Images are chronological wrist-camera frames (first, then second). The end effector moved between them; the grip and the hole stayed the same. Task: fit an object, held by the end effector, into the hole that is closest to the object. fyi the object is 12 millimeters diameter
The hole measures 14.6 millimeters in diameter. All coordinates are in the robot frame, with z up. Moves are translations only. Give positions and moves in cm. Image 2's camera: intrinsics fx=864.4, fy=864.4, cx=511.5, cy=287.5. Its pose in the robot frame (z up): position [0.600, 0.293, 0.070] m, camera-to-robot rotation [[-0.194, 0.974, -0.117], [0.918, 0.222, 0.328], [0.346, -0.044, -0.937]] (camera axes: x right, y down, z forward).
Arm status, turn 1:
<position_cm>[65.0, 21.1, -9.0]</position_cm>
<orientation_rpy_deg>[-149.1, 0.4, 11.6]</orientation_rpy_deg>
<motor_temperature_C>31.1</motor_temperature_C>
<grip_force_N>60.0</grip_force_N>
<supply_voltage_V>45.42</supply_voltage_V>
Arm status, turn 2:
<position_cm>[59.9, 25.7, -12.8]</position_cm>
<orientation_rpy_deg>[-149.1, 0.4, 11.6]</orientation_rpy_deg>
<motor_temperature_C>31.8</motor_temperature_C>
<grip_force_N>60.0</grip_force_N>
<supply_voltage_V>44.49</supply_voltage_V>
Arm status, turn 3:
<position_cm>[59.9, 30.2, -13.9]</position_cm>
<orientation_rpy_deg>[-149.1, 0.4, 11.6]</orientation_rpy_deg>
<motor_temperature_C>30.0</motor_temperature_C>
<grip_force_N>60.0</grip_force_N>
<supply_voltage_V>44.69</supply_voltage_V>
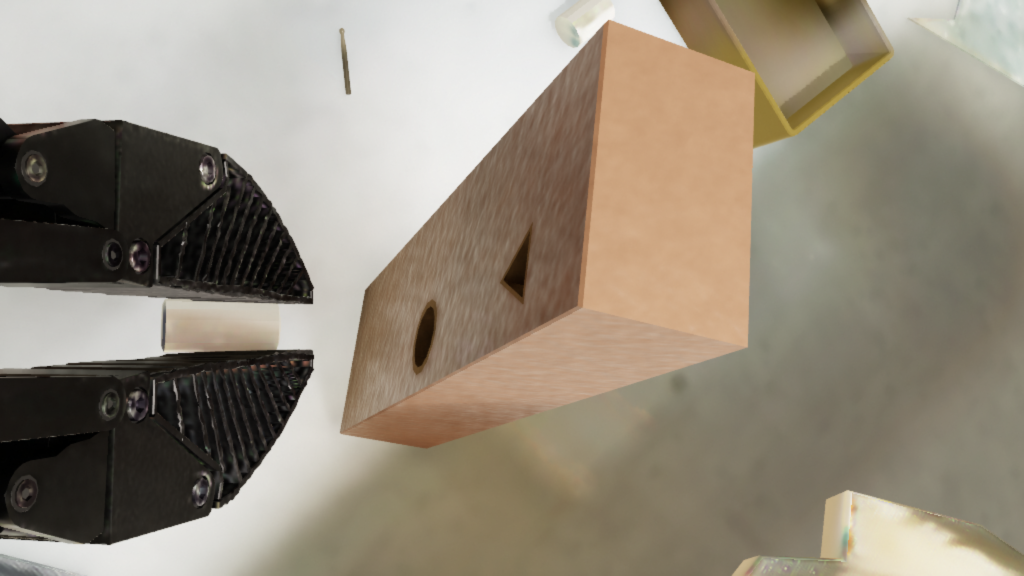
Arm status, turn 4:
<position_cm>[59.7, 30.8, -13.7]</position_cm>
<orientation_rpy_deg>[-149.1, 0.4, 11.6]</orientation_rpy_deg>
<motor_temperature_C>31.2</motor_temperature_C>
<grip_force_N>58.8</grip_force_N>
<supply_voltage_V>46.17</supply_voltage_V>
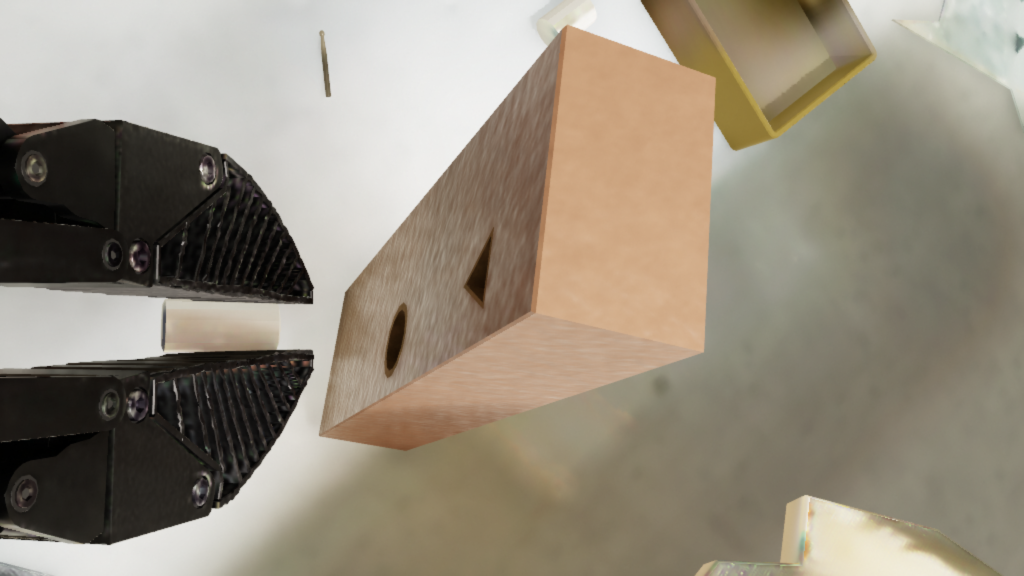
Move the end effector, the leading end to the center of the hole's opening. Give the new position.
[59.5, 33.4, -12.7]
